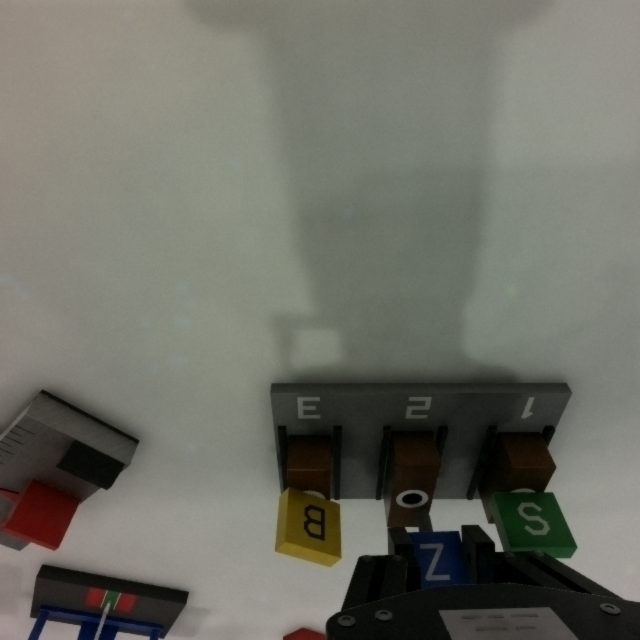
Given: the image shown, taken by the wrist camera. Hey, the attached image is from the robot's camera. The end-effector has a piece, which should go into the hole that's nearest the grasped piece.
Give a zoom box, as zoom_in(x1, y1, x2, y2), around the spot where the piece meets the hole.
zoom_in(320, 470, 450, 600)
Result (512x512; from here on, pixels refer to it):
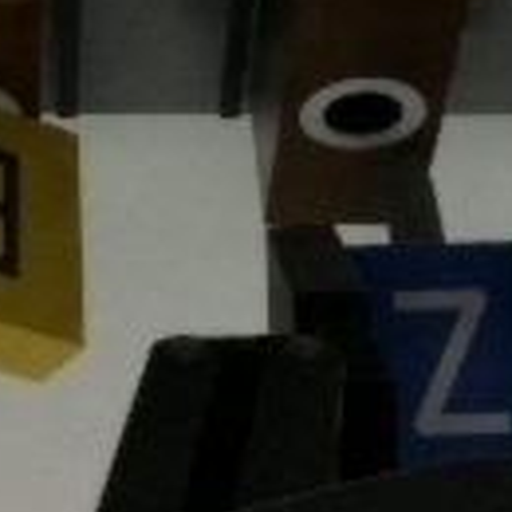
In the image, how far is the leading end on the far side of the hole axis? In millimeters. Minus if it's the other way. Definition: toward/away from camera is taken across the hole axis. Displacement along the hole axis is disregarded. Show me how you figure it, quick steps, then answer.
Leading end at [401, 161], hole at [363, 113]
Gap along the axis ≈ 0.9 mm
Pushed straight in, it lands at [400, 153]
Its miss has a component of 44.2 px away from the camera
Scale that way ≈ 4.85 px/mm
Offset = 44.2 / 4.85 = 9.1 mm
=> 9.1
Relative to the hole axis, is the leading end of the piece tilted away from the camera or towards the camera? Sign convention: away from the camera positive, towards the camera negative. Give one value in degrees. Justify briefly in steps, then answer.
Leading end at [401, 161]
20 mm back along its center line: [438, 346]
If it were straight, that would be at [435, 339]
The difference has a component of 7.8 px away from the camera
At about 4.54 px/mm, that's 7.8 / 4.54 = 1.7 mm
Its rear end leans asin(1.7 / 20) = 5° that way, so its leading end points towards the camera
=> -5
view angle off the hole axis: 59 degrees
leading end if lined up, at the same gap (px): [364, 121]
